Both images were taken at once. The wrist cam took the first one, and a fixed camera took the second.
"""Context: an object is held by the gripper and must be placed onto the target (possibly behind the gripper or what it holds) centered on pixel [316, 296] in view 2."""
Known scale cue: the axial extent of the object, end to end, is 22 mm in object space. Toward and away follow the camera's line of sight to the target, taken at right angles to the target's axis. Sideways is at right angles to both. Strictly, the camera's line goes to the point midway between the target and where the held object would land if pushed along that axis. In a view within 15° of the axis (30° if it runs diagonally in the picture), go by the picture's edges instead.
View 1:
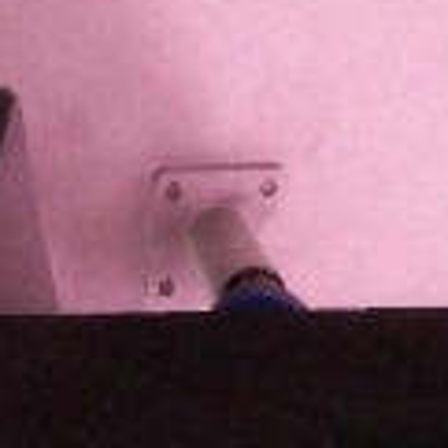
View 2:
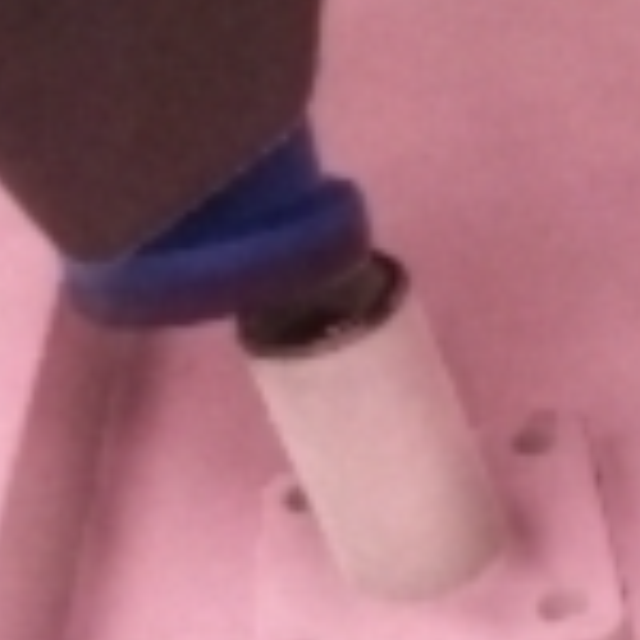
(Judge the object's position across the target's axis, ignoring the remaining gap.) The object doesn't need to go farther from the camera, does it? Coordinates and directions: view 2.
No, it doesn't.
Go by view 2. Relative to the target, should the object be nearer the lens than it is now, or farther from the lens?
Nearer
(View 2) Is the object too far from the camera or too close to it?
Too far from the camera, by 0.7 mm.
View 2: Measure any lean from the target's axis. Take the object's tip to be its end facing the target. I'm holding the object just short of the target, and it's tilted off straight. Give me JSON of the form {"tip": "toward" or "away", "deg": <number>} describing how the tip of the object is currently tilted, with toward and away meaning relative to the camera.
{"tip": "toward", "deg": 14.7}
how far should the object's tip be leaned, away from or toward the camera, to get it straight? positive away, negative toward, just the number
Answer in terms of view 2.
+14.7°
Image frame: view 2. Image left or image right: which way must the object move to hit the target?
Image right
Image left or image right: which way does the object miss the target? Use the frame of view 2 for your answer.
Image left
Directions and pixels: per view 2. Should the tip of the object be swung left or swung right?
It should be swung right.
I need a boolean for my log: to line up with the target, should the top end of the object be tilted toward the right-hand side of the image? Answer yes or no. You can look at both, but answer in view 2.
no
